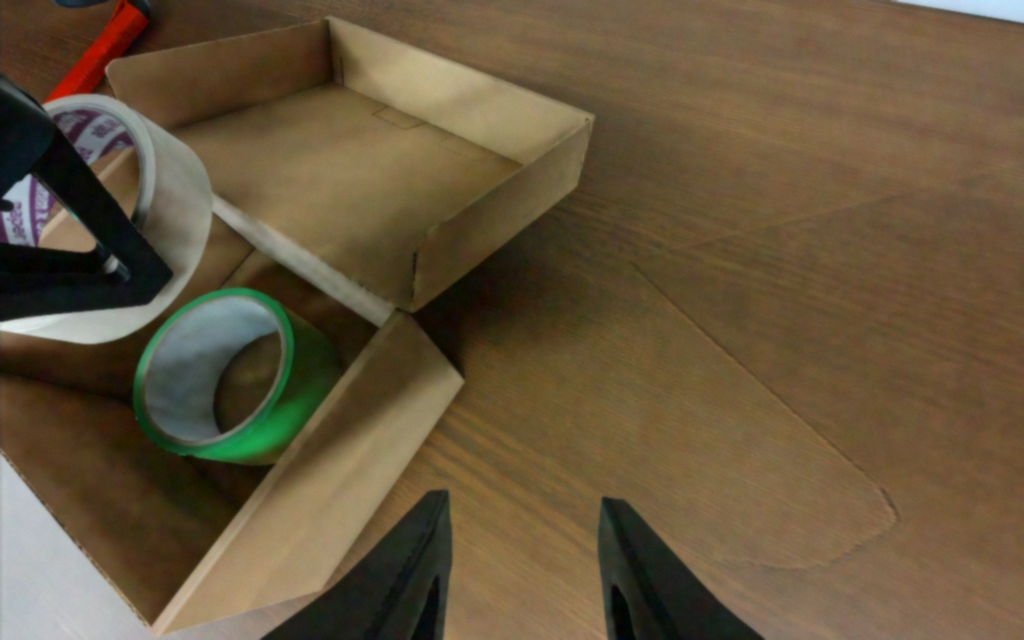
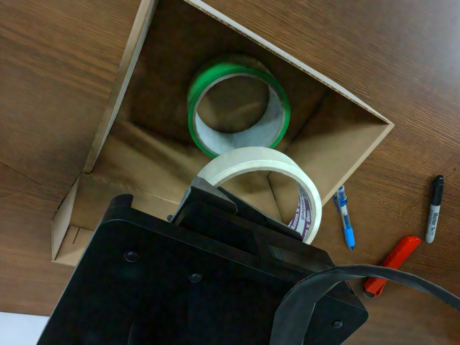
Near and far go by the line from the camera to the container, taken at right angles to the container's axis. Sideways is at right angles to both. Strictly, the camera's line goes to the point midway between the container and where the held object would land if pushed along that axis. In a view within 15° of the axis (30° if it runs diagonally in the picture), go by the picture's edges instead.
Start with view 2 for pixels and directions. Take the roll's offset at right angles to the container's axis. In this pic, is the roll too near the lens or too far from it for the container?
Too far
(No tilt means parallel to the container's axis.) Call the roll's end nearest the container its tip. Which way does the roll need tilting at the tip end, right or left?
Right
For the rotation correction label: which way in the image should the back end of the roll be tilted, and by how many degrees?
Left, 4°
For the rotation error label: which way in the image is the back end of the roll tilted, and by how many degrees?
Right, 4°
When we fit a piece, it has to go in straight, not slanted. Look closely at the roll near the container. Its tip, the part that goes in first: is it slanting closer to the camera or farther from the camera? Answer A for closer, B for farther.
B
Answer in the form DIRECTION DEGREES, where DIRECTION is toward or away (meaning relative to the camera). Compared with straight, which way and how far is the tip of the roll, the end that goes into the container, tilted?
away 9
